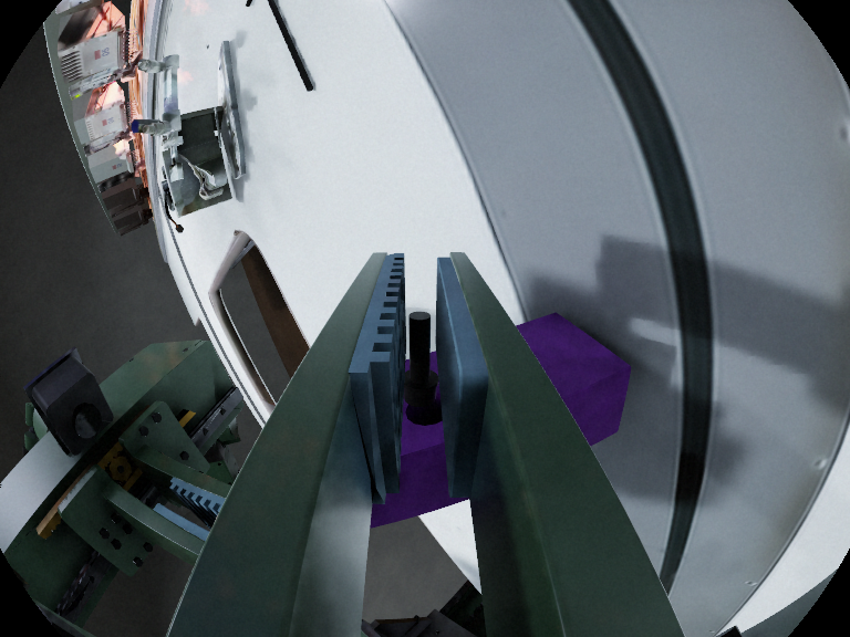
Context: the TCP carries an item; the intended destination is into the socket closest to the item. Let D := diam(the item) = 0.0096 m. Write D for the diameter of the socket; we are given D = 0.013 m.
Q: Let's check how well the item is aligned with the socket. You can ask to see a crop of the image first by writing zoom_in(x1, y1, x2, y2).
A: zoom_in(340, 300, 500, 460)
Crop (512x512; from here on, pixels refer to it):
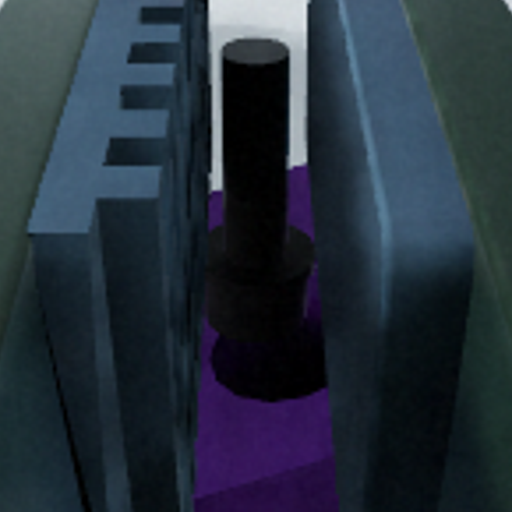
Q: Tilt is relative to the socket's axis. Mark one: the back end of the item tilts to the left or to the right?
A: right
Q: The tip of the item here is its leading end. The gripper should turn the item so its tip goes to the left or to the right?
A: So the tip goes to the right.
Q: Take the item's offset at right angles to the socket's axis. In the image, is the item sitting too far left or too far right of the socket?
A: Left
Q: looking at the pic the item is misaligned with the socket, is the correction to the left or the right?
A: to the right
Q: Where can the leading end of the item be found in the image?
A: (255, 311)
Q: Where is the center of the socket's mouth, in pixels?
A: (286, 346)
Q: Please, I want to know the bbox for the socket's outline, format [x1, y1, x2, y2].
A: [210, 297, 363, 401]
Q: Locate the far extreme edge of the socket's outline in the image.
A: (273, 300)
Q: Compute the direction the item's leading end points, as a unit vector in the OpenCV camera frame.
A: [-0.01, 0.92, 0.40]
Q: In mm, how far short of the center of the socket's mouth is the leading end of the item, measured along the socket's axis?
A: 4 mm
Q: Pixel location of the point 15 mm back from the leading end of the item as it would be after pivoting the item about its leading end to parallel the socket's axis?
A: (214, 158)
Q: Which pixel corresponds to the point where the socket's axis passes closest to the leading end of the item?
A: (276, 308)
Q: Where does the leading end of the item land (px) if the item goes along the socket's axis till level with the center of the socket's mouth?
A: (266, 349)
